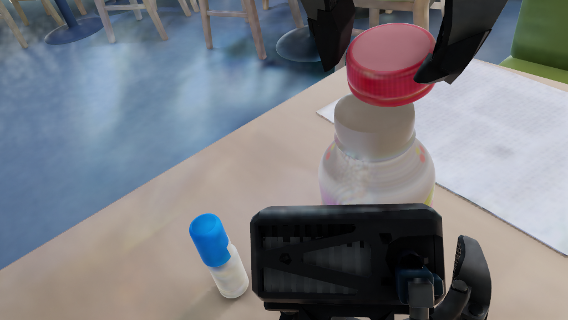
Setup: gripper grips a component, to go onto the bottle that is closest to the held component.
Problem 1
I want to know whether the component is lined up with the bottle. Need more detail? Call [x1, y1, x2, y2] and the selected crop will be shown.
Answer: [310, 10, 490, 190]
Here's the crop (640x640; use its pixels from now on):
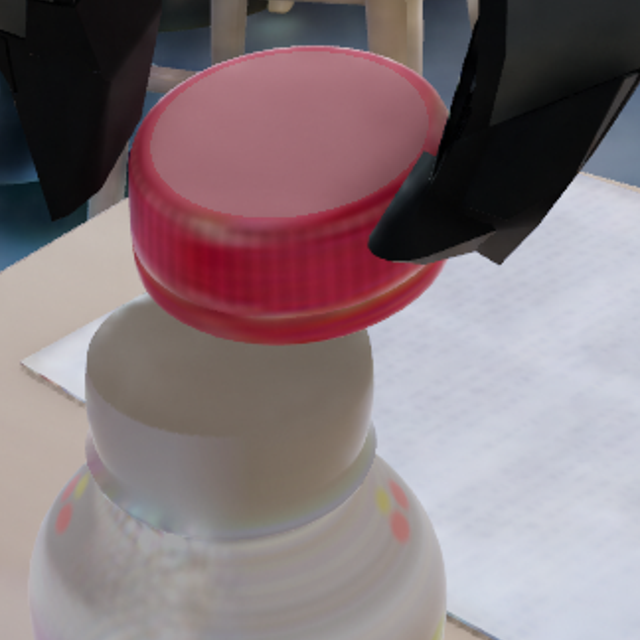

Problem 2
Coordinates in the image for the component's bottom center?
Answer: (289, 239)

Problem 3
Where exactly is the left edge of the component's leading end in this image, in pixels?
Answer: (134, 251)

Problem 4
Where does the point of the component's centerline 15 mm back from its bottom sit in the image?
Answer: (286, 147)

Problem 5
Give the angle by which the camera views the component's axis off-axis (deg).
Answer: 50°

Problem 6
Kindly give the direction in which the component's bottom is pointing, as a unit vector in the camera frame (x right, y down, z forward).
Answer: [0.23, 0.63, 0.75]

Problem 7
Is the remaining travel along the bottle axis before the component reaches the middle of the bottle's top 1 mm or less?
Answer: No

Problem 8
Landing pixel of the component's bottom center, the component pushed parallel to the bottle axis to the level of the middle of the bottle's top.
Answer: (288, 295)

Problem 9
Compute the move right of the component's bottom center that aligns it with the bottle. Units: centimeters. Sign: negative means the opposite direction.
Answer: -0.84

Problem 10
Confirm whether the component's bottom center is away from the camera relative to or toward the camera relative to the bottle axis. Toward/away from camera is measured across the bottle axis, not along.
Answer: Away

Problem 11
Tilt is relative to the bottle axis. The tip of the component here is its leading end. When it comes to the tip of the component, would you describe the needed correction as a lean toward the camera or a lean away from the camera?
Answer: Toward

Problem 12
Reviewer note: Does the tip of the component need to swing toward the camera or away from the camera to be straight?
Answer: The tip needs to swing 9° toward the camera.
